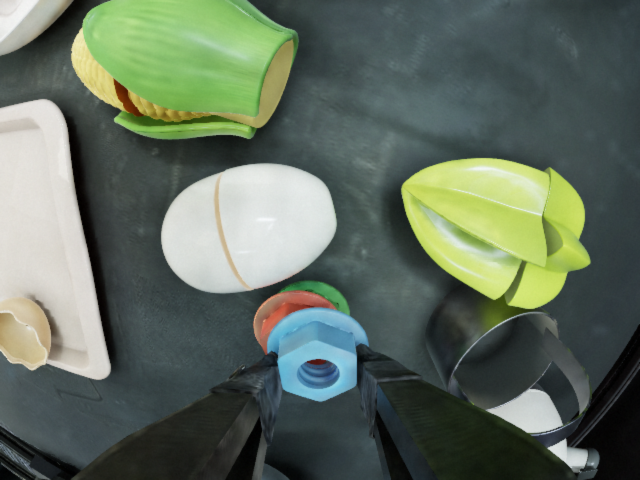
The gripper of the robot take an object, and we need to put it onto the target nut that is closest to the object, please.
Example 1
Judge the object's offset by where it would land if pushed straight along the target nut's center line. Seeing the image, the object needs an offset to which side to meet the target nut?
The left
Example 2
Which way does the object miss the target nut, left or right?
right
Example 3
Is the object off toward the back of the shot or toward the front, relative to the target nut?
Toward the front
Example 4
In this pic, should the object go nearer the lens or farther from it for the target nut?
Farther
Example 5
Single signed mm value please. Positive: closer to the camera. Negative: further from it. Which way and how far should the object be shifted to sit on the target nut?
-2.9
